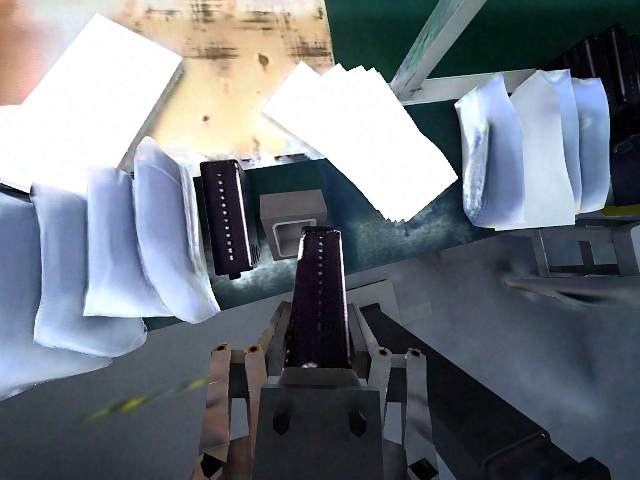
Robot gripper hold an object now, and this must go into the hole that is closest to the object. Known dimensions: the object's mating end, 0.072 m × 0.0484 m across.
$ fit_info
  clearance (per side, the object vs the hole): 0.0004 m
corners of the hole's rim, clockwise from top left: (274, 225), (314, 220), (313, 251), (281, 256)
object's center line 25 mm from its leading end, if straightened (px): (324, 261)
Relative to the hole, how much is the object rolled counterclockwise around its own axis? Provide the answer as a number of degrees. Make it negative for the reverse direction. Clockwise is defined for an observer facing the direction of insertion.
0
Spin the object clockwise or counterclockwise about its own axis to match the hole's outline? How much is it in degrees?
0°
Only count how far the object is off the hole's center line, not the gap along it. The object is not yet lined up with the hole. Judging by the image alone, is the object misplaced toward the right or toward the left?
Toward the right
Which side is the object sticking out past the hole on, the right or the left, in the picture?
right
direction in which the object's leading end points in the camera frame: [0.02, -0.71, 0.71]
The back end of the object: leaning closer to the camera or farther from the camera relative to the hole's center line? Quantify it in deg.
11° closer
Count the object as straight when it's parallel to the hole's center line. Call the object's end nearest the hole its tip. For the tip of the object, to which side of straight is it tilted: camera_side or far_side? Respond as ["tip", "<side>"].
["tip", "far_side"]
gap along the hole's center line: 12.9 mm
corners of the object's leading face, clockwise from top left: (301, 225), (340, 226), (335, 261), (303, 260)
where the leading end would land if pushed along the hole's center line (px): (318, 237)
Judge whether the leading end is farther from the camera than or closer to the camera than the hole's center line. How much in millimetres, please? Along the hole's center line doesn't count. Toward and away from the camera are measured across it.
Can't tell exactly from this view: somewhere between 3.0 mm closer and 8.0 mm farther. A closer look or another angle would help.
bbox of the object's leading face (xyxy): [301, 225, 340, 261]
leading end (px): (320, 245)
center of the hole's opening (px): (296, 240)
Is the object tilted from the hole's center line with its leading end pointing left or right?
right
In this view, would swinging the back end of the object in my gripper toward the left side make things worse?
Yes
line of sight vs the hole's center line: 55°
